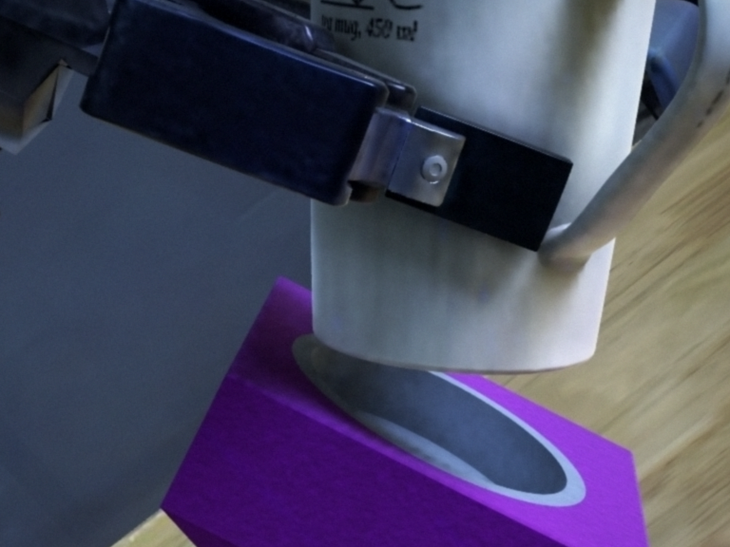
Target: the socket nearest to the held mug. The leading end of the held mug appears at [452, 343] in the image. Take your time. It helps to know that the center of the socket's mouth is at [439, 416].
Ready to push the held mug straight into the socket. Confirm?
Not yet. Tilt the held mug's rear end 23° right, pivoting on its leading end. Move the held mug 6 mm right and 20 mm away from the camera. Then push it straight in.
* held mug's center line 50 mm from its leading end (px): [469, 139]
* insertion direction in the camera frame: [-0.43, 0.86, 0.28]
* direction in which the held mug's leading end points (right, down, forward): [-0.06, 0.97, 0.22]
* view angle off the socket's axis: 75°
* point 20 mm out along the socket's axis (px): [475, 349]
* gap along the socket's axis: 23 mm
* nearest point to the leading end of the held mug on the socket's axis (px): [481, 338]
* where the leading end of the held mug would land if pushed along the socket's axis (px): [409, 424]
